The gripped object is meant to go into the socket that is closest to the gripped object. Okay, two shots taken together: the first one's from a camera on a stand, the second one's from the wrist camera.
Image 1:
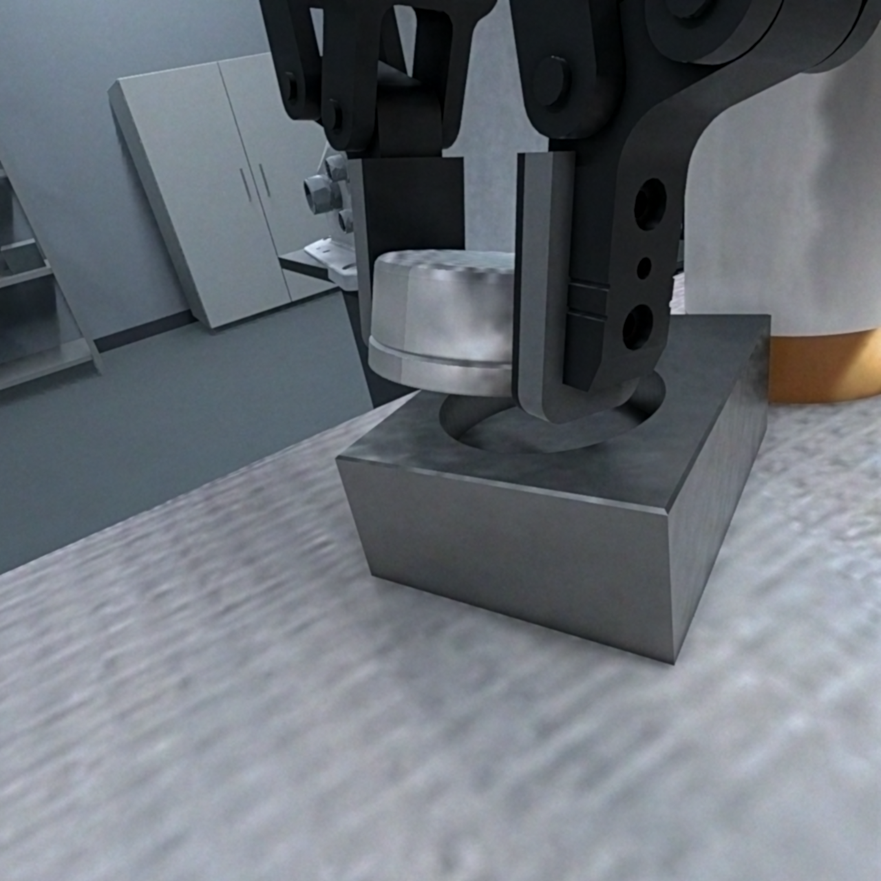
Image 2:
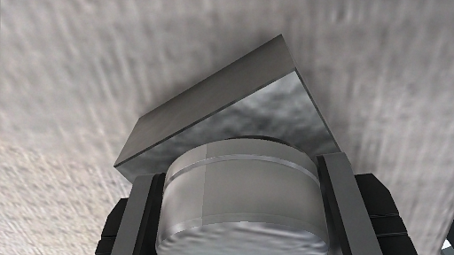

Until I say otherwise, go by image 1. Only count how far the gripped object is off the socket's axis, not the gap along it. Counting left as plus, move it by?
-12.0 mm

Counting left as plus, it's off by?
12.0 mm

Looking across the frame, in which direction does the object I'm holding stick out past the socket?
To the left.

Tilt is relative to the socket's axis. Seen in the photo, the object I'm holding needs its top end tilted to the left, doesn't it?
Yes

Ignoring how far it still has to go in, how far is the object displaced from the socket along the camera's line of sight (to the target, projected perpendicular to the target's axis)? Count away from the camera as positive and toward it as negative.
-10.2 mm

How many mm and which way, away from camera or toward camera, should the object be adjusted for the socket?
10.2 mm away from the camera.

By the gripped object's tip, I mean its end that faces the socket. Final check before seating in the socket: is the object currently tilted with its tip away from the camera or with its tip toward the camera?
It is tilted with its tip 8.5° toward the camera.

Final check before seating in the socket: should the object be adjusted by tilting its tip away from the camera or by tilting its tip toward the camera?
It should be adjusted by tilting its tip 8.5° away from the camera.

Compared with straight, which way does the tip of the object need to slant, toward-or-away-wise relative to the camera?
Away from the camera
